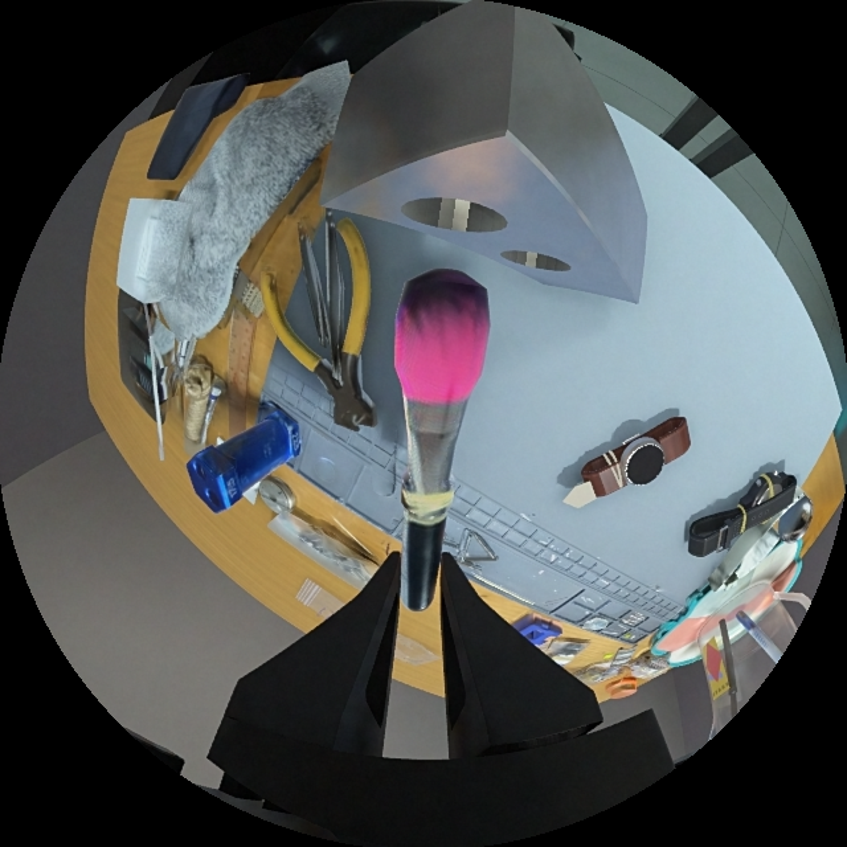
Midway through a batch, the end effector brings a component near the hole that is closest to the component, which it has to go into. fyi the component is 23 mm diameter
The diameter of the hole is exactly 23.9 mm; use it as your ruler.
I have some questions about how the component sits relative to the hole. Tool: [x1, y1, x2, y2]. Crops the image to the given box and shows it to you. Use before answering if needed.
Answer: [200, 90, 700, 590]
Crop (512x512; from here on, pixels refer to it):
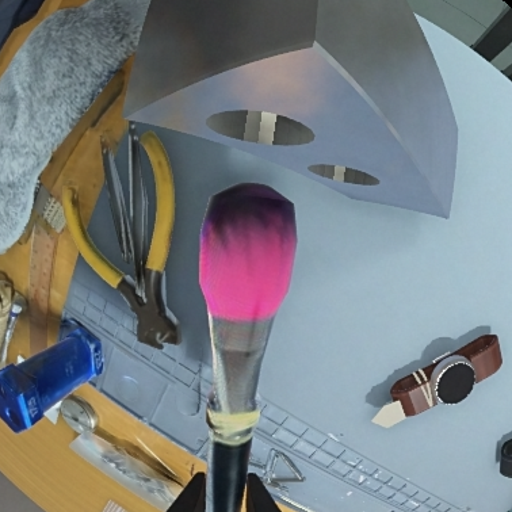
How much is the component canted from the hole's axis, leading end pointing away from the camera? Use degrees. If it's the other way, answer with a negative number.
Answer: 1
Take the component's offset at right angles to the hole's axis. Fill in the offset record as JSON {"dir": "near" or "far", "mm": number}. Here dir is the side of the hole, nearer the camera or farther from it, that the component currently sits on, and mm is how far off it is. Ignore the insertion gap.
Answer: {"dir": "far", "mm": 5}
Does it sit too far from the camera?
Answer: Yes.
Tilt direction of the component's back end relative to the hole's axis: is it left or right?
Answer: right
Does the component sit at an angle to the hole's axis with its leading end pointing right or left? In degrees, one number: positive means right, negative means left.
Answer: -4
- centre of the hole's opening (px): [260, 130]
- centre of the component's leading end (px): [253, 185]
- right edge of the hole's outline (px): [314, 140]
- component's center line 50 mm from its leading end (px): [236, 377]
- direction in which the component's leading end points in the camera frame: [0.07, -0.92, -0.37]
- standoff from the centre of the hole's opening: 13 mm
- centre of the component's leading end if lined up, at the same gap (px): [252, 182]
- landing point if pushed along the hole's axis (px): [260, 135]
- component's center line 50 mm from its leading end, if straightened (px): [225, 374]
